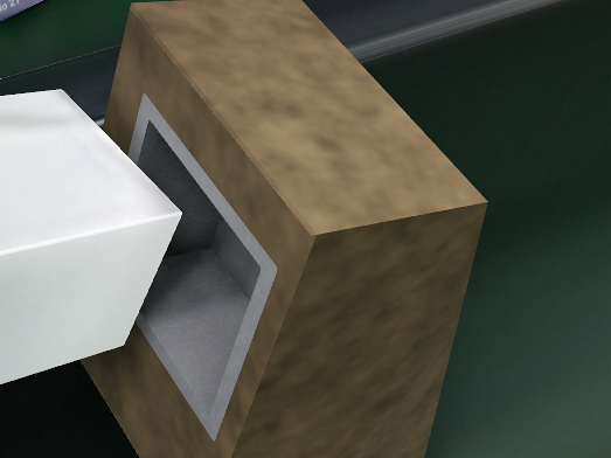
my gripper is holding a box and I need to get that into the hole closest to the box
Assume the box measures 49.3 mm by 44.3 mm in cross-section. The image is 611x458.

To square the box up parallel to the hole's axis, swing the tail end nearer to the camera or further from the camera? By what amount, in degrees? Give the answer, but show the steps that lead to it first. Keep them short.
If it were straight, the box would be seen about 65° from end-on
It's seen about 52° from end-on
Its tail end leans 65 - 52 = 13° nearer to the camera, so its leading end points further from the camera
So: 13 degrees further
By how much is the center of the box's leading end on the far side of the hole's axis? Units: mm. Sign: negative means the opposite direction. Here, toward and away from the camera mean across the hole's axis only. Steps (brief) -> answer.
Leading end at (92, 218), hole at (179, 268)
Gap along the axis ≈ 8.2 mm
Pushed straight in, it lands at (121, 213)
Its miss has a component of 46.2 px further from the camera
Scale that way ≈ 1.91 px/mm
Offset = 46.2 / 1.91 = 24.2 mm
So: 24.2
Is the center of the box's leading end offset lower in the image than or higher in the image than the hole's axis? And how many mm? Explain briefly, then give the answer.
Leading end at (92, 218), hole at (179, 268)
Gap along the axis ≈ 8.2 mm
Pushed straight in, it lands at (121, 213)
Its miss has a component of 63.3 px toward the top of the picture
Scale that way ≈ 4.06 px/mm
Offset = 63.3 / 4.06 = 15.6 mm
So: 15.6 mm higher
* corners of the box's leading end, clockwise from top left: (60, 88), (182, 212), (123, 346), (13, 223)
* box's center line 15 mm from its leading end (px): (43, 228)
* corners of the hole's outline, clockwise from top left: (149, 118), (261, 268), (208, 415), (110, 267)
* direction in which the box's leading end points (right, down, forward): [0.61, -0.20, 0.76]
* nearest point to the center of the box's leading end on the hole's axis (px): (148, 273)
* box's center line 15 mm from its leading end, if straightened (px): (36, 227)
